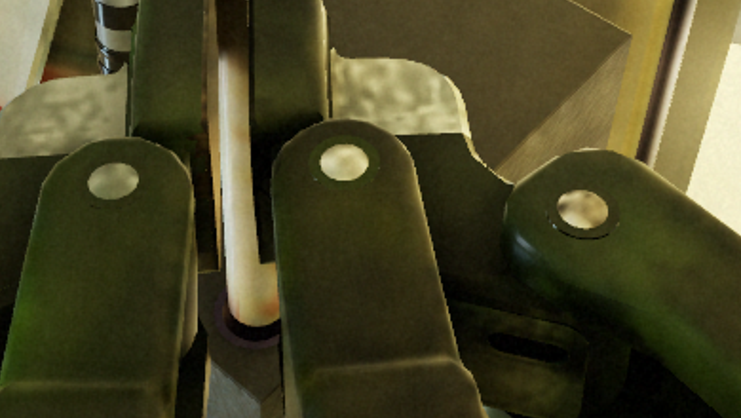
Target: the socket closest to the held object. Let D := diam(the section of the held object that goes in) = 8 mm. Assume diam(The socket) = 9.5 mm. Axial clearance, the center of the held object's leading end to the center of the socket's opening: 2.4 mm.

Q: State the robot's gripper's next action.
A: It's lined up and straight, so guide it straight in.
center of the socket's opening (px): (256, 310)
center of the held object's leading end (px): (257, 302)
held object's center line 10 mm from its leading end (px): (256, 256)
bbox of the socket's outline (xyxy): [222, 281, 291, 341]
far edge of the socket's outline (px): (256, 281)
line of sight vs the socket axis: 34°
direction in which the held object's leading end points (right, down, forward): [-0.02, 0.79, 0.61]
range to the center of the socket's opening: 19.6 cm
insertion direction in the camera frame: [-0.04, 0.77, 0.63]
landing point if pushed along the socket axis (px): (258, 312)
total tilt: 2°
